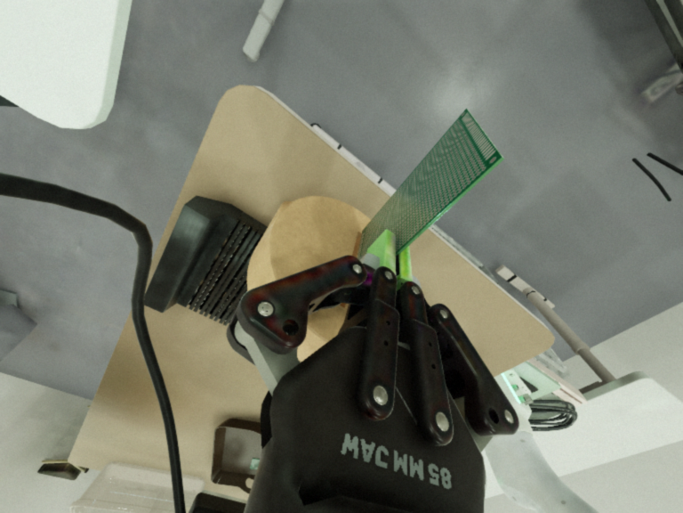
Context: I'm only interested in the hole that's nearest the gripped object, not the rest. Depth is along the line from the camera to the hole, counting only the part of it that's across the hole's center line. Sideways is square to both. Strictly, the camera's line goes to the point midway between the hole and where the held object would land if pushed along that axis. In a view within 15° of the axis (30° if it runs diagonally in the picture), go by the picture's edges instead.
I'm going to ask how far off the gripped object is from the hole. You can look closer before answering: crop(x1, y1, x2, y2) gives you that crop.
crop(260, 90, 570, 400)
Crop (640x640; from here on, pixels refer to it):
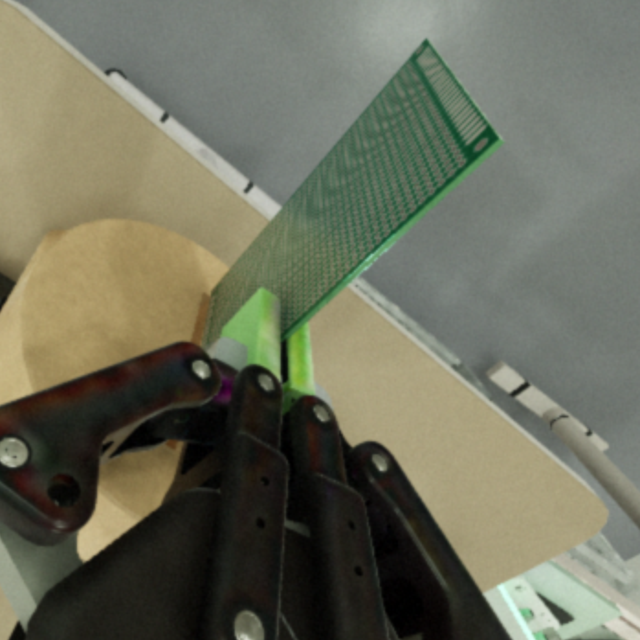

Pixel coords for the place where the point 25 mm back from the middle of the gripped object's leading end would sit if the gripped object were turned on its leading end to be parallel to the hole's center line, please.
[243, 319]

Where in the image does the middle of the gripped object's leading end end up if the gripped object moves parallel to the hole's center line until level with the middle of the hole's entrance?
[193, 356]

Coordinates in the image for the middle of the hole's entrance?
[191, 360]

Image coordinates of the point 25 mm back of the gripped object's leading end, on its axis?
[237, 312]

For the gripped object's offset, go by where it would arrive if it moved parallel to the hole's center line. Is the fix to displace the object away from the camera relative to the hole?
No

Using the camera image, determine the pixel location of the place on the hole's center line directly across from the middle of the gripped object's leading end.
[199, 354]

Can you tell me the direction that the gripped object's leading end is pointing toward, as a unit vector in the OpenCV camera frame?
[-0.49, 0.57, 0.65]

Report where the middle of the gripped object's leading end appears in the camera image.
[201, 350]

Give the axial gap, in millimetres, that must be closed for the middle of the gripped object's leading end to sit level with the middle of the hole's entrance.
5.3 mm

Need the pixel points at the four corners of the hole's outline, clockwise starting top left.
[203, 291], [211, 297], [175, 450], [165, 444]

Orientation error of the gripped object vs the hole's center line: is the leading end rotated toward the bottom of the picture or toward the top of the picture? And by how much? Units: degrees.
Down, 8 degrees

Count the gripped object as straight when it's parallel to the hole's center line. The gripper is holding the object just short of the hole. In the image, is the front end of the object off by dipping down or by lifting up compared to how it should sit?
down
